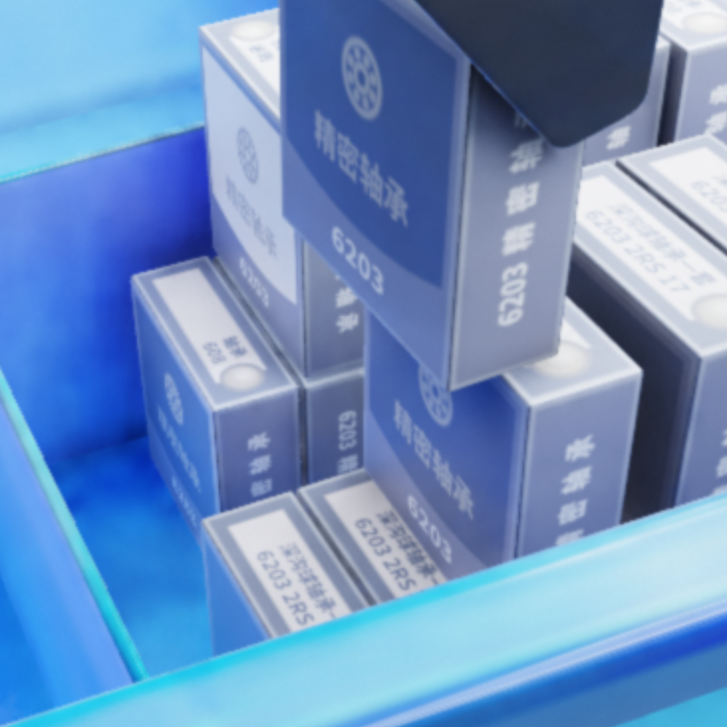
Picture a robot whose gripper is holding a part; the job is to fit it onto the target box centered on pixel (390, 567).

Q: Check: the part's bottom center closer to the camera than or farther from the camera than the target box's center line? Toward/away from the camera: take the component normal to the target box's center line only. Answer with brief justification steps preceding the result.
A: Bottom at (410, 282), target box at (390, 567)
Gap along the axis ≈ 45.9 mm
Pushed straight on, it lands at (404, 534)
Its miss has a component of 33.9 px farther from the camera
Scale that way ≈ 4.64 px/mm
Offset = 33.9 / 4.64 = 7.3 mm
Final answer: farther

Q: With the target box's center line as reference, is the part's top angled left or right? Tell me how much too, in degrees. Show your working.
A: Bottom at (410, 282)
30 mm back along its center line: (420, 75)
If it were straight, that would be at (416, 73)
The difference has a component of 4.7 px right
At about 8.49 px/mm, that's 4.7 / 8.49 = 0.6 mm
Its top leans asin(0.6 / 30) = 1° that way, so its bottom points left
Final answer: 1 deg right

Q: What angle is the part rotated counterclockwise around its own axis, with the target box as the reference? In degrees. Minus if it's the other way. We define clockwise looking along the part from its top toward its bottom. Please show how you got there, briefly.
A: Across its bottom, its midline runs from (356, 299) to (463, 265)
Matched to the target box, that would run from (355, 297) to (465, 267)
So it's rolled about 3° counterclockwise
Final answer: 3

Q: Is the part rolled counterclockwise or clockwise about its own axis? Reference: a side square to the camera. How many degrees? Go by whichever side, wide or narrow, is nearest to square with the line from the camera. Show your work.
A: Across its bottom, its midline runs from (356, 299) to (463, 265)
Square to the camera, that would run from (349, 280) to (472, 284)
So it's rolled about 31° counterclockwise
Final answer: 31 deg counterclockwise

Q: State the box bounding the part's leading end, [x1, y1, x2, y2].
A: [279, 187, 560, 395]

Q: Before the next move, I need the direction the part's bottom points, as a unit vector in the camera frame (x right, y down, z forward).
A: [0.07, 0.74, 0.67]

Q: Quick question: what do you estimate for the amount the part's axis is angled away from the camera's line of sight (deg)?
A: 55

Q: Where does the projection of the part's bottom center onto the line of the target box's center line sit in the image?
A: (395, 314)
